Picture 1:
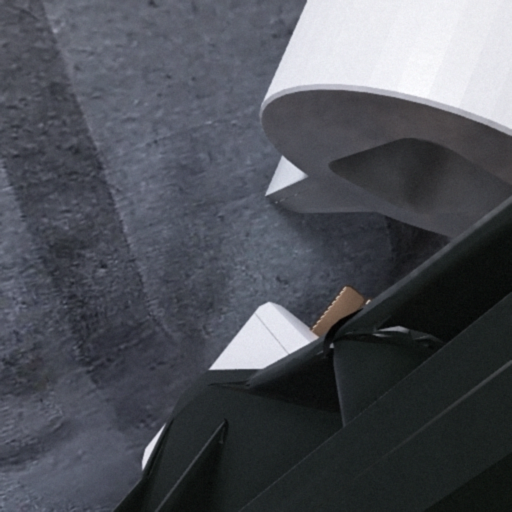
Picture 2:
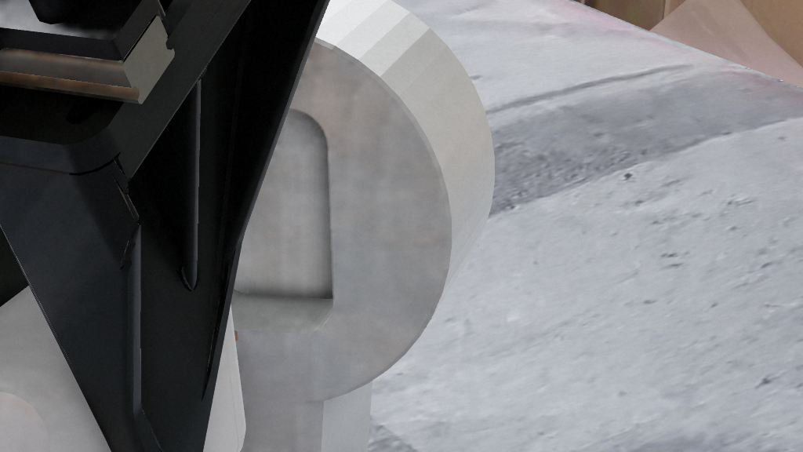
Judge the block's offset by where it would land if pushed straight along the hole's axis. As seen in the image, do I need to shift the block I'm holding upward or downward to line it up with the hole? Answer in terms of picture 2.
upward

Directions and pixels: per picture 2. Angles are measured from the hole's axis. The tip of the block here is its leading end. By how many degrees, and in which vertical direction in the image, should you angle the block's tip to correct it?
9.0° down

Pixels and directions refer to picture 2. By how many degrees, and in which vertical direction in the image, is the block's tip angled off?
9.0° up

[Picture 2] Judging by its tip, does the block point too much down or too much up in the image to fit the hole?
up

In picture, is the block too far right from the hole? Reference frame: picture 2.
Yes

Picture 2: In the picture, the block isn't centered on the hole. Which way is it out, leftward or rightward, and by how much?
Rightward, 2.6 mm

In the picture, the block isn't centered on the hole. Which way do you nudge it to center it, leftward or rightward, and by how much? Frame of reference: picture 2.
Leftward, 2.6 mm

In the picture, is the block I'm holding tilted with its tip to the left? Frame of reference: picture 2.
No
